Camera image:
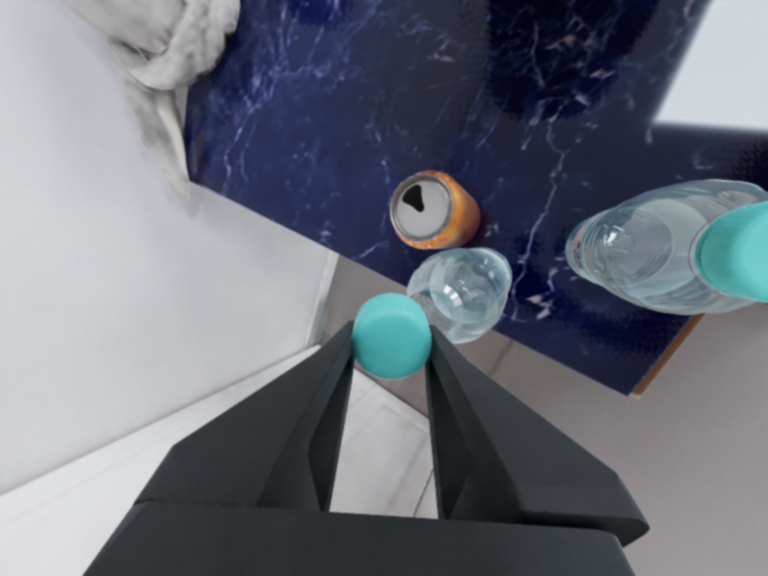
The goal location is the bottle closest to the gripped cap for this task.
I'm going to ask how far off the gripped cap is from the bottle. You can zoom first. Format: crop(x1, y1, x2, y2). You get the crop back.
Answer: crop(330, 220, 530, 420)
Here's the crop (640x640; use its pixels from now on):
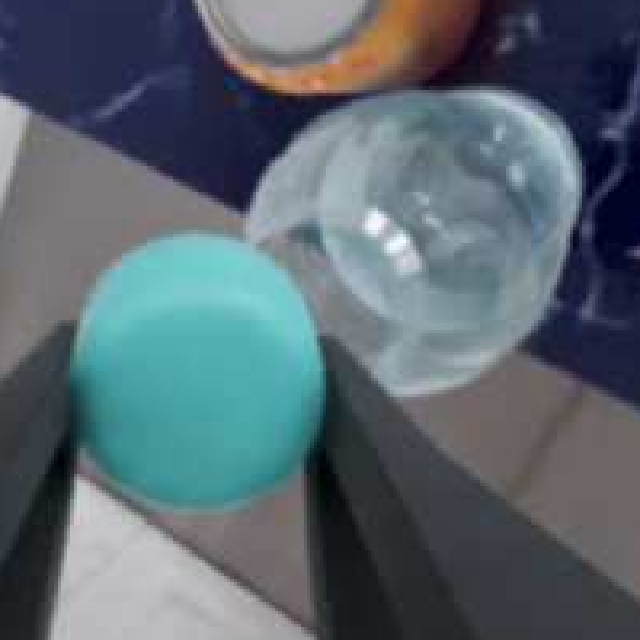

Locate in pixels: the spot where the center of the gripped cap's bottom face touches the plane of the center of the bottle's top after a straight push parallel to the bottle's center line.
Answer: x=283, y=290

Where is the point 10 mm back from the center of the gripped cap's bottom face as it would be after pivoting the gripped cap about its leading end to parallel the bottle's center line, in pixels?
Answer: x=160, y=367

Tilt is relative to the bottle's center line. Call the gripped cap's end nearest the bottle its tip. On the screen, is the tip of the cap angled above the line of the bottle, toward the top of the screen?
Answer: Yes

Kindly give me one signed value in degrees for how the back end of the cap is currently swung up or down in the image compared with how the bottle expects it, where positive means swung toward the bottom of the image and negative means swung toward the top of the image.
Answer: +7.3°

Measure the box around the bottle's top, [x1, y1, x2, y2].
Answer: [239, 197, 429, 388]

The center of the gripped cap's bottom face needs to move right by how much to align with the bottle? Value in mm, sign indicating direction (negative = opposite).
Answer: 7.9

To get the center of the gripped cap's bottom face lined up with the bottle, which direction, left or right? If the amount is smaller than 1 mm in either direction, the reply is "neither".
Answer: Right

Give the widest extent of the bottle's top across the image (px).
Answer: 197

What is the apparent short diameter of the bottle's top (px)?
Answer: 180

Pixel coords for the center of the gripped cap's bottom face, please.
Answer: x=195, y=345

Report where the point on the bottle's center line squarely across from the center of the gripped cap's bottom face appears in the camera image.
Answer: x=250, y=352

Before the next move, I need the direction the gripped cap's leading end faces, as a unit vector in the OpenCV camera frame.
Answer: [0.02, -0.28, 0.96]

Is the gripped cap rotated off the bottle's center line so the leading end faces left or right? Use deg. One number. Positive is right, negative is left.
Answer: -25.8

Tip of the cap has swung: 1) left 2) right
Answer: 1

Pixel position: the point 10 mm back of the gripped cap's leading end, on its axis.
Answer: x=196, y=379

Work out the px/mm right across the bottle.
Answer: 5.9

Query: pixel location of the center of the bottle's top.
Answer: x=329, y=294

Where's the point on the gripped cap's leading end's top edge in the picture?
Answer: x=196, y=233

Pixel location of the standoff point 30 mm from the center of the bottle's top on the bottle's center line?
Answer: x=263, y=342

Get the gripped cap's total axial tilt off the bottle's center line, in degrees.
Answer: 27.0
